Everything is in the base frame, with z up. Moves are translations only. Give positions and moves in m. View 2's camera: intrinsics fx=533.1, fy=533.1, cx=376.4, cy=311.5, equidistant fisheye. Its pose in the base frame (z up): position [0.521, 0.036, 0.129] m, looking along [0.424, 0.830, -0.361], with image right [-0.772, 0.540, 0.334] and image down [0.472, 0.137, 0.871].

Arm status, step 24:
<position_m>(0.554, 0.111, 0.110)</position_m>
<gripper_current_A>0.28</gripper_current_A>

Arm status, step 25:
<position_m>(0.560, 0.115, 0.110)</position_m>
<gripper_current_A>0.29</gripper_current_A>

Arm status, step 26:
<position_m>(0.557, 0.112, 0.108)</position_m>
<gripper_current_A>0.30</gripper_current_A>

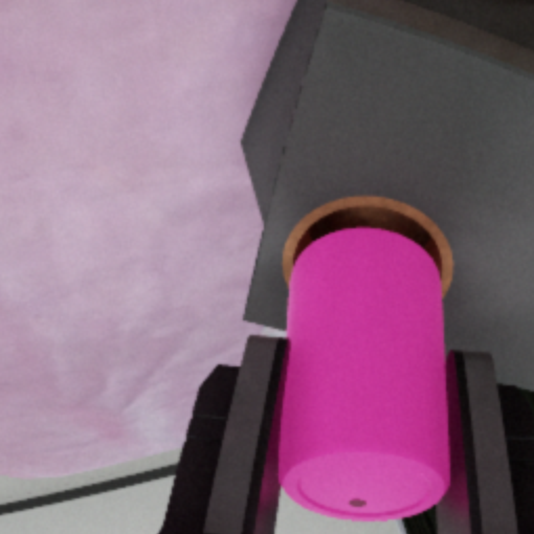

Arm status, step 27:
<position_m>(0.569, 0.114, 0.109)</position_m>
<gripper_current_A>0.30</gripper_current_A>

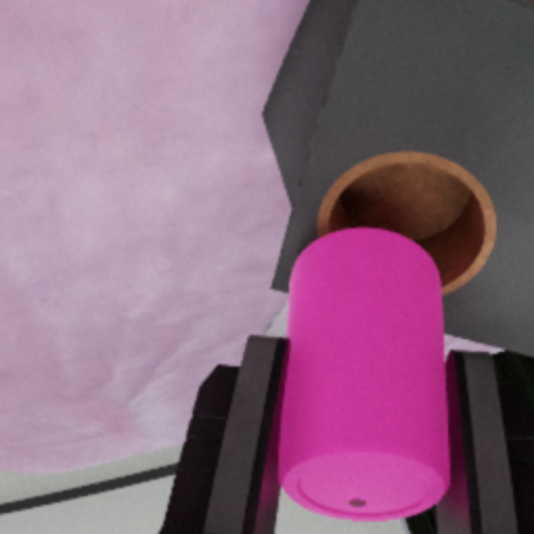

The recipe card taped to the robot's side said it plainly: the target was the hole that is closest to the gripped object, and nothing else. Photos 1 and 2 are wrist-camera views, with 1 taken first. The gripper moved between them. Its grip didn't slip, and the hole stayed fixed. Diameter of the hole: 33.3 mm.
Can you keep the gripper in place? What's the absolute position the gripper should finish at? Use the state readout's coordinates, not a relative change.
(0.569, 0.114, 0.109)

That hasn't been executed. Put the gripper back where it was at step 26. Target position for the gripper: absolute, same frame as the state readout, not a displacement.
(0.557, 0.112, 0.108)
